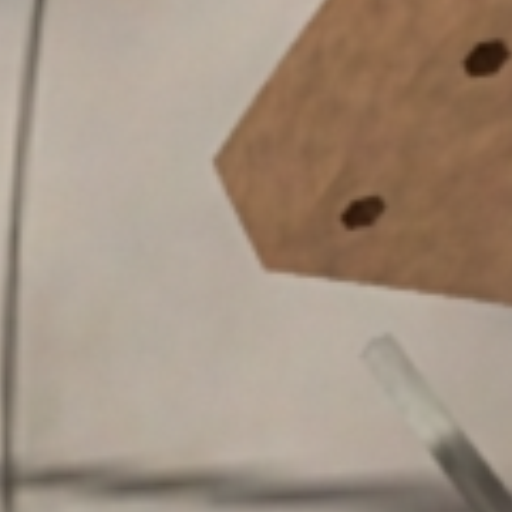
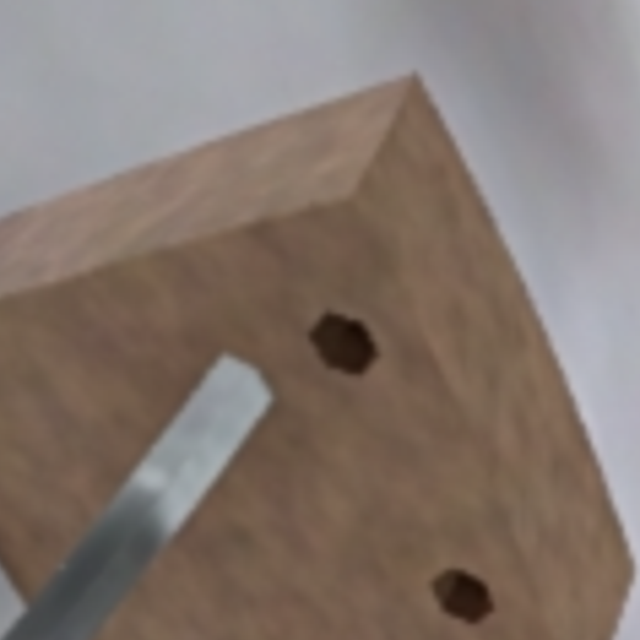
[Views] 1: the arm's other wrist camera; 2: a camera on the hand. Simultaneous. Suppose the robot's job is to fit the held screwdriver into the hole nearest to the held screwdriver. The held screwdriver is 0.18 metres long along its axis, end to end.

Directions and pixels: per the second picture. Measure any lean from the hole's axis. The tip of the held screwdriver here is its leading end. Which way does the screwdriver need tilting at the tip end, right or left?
Left

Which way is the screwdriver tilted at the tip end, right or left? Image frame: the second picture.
Right

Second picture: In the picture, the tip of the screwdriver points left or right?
right

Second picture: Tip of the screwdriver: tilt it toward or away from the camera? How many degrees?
Away, 7°

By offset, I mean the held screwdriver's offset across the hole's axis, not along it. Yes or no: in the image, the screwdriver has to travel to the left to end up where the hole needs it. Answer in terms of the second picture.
No

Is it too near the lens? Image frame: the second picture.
Yes
